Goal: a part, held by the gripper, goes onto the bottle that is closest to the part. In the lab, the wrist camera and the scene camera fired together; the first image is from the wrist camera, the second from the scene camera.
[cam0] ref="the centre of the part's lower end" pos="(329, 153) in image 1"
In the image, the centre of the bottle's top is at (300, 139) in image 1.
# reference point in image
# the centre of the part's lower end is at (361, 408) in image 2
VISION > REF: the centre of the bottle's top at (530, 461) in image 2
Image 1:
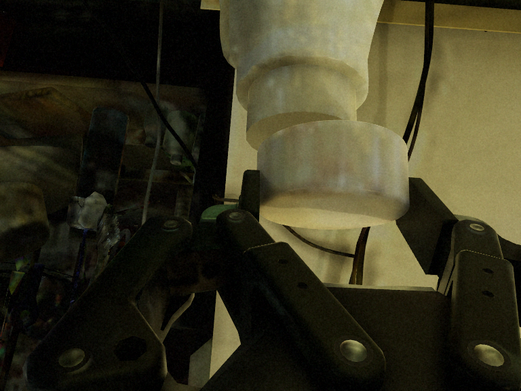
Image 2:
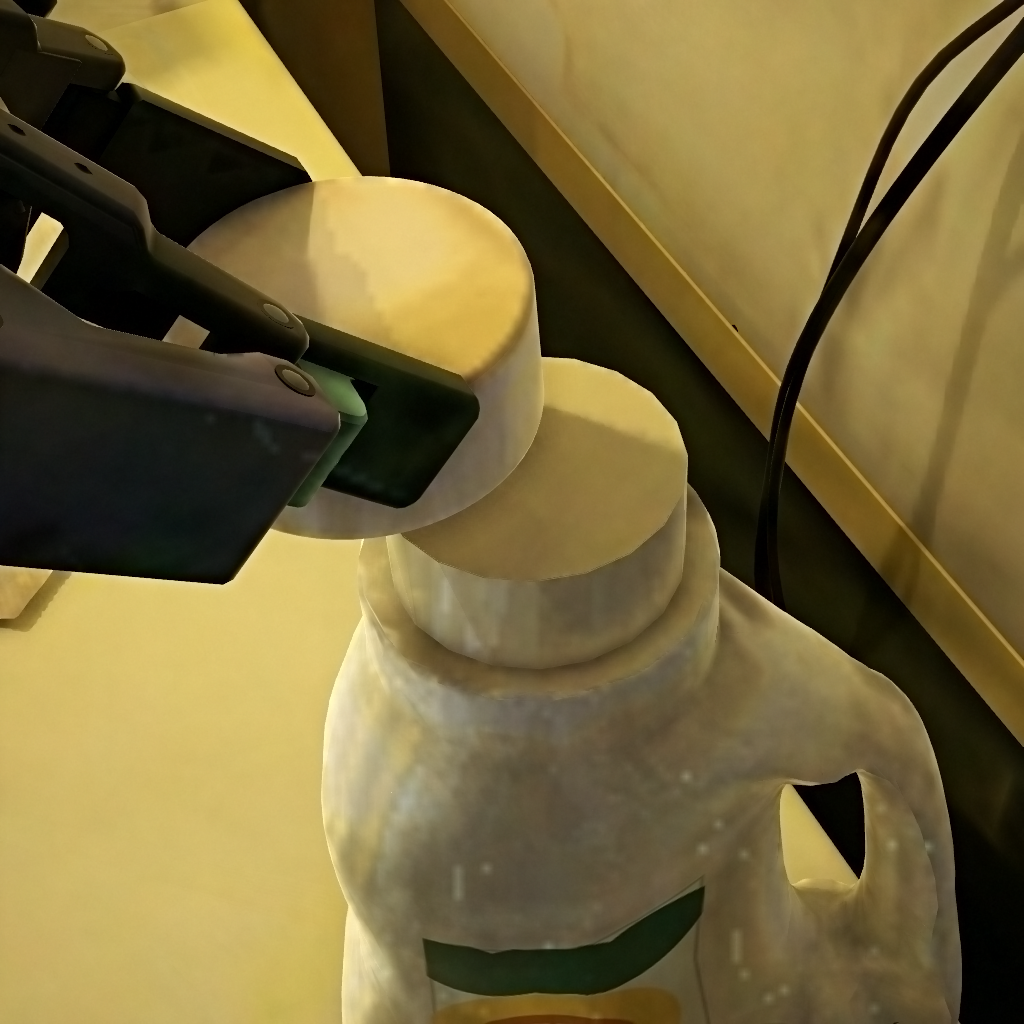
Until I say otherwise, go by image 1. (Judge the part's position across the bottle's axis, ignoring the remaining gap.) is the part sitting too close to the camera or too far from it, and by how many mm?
too close to the camera, 24.8 mm
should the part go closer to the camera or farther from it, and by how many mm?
farther from the camera, 24.8 mm
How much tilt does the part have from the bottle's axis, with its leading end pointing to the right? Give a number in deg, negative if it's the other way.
0
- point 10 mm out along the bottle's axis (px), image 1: (300, 157)
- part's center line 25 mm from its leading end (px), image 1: (330, 210)
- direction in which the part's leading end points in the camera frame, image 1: [0.04, -0.95, 0.30]
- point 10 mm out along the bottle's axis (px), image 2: (528, 421)
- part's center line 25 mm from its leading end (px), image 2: (344, 296)
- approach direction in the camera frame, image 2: [0.05, 0.67, 0.74]
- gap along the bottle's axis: 18.7 mm
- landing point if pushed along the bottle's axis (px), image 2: (373, 484)
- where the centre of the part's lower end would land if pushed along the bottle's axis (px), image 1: (329, 114)
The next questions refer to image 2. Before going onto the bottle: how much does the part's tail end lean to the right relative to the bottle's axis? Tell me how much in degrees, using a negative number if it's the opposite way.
0
